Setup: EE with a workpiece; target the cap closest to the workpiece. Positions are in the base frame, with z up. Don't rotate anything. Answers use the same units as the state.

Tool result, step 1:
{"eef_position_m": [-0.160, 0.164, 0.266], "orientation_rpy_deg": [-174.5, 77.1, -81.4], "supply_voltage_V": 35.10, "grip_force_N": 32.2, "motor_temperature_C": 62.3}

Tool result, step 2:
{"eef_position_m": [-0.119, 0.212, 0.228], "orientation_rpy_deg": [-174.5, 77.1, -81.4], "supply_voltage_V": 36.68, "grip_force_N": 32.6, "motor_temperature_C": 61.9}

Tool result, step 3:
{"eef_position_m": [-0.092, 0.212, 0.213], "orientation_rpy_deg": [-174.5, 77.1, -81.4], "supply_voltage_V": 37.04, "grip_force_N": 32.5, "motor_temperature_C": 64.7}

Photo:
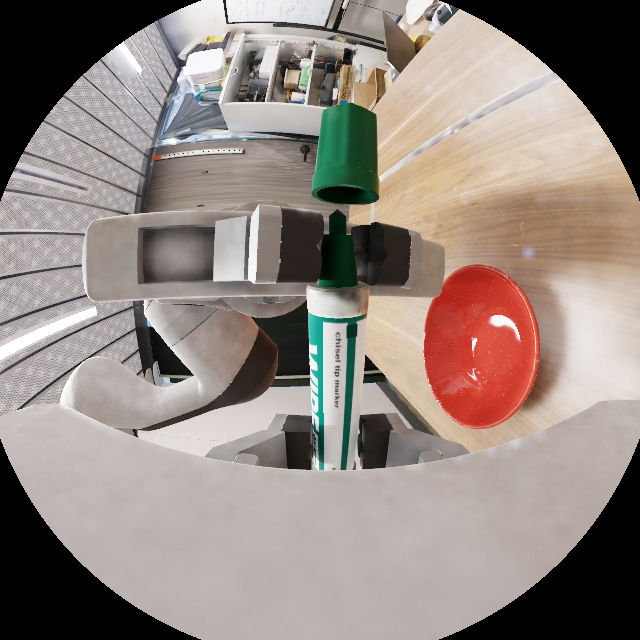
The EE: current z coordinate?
0.213 m

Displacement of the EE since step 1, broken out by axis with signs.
[0.068, 0.048, -0.053]

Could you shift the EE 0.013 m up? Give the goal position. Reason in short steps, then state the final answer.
Now at [-0.092, 0.212, 0.213]
Move by [0.000, 0.000, 0.013]
x: -0.092 + 0.000 = -0.092
y: 0.212 + 0.000 = 0.212
z: 0.213 + 0.013 = 0.226
Answer: [-0.092, 0.212, 0.226]

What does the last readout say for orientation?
[-174.5, 77.1, -81.4]
